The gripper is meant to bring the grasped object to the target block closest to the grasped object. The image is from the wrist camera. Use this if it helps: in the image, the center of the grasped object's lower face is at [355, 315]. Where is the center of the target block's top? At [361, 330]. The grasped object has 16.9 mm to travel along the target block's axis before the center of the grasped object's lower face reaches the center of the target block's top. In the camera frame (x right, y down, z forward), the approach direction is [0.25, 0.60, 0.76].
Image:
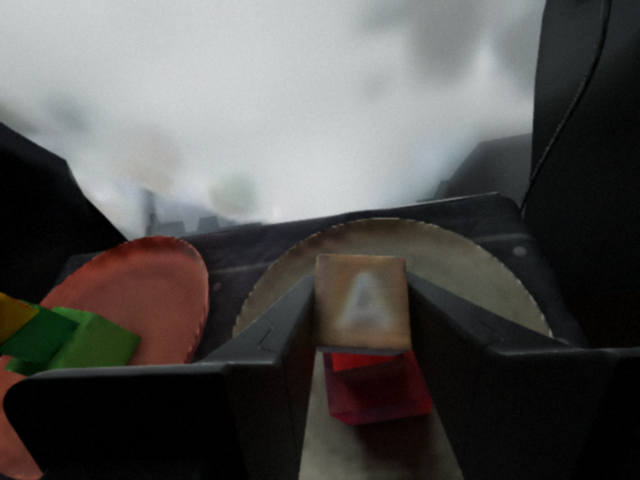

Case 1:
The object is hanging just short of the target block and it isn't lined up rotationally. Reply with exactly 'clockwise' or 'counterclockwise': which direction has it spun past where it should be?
clockwise
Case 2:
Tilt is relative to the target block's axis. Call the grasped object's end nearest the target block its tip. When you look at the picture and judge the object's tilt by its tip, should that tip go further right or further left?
The tip should go further right.
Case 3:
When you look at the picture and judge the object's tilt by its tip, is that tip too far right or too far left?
The tip is too far left.
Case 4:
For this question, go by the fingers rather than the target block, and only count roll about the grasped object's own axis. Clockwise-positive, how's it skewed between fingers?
+5°
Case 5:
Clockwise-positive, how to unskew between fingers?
-5°
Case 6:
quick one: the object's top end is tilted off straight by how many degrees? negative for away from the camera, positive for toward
+16°
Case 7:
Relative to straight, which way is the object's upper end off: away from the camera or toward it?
Its upper end is off toward the camera.
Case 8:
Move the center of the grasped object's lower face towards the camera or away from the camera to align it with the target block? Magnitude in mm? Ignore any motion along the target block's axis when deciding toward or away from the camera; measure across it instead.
0.0 mm
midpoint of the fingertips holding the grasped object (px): [351, 286]
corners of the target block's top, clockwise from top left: [325, 306], [386, 293], [405, 358], [333, 372]
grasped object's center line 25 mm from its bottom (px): [360, 301]
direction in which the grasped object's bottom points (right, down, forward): [0.06, 0.42, 0.91]
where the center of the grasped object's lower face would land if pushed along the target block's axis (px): [361, 330]
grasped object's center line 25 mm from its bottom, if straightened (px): [343, 285]
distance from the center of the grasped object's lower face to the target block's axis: 0.1 mm
